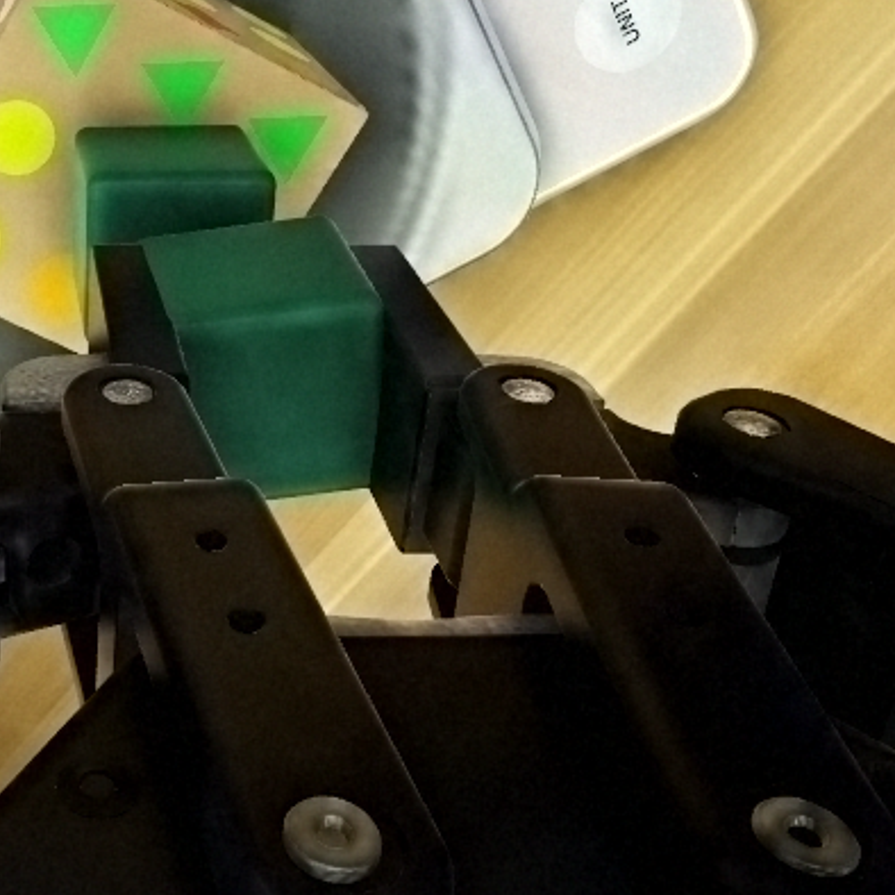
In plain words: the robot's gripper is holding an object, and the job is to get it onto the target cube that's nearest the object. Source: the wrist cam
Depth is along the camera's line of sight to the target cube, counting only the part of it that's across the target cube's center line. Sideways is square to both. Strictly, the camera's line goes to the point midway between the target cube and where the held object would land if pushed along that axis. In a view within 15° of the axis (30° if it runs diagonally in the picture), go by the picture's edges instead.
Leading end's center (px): [236, 311]
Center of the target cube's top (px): [180, 265]
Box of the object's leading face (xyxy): [129, 208, 337, 408]
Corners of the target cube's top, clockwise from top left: [89, 178], [278, 176], [265, 347], [86, 350]
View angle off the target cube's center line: 23.8°
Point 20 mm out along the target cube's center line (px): [203, 326]
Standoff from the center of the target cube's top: 10.5 mm
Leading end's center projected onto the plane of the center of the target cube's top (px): [222, 280]
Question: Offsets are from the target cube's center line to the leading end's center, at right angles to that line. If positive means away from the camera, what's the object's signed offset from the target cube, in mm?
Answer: +4.5 mm
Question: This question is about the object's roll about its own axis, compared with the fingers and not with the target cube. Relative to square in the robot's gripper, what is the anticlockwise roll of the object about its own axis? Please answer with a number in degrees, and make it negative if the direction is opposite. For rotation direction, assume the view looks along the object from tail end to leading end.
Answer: 8.3
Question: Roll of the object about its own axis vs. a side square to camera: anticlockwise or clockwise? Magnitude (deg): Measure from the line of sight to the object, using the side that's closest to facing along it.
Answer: Clockwise, 14.6°
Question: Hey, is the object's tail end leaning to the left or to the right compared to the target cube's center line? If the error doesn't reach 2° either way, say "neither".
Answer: neither
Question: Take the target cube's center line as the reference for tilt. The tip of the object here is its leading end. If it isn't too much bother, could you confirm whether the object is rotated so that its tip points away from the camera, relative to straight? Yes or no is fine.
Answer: No
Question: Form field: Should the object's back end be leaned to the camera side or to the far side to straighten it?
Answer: The back end should be leaned 1.8° to the camera side.
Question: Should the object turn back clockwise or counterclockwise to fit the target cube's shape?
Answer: clockwise
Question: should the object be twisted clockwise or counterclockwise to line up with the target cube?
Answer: clockwise
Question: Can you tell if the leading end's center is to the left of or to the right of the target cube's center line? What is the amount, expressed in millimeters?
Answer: Right, 4.5 mm
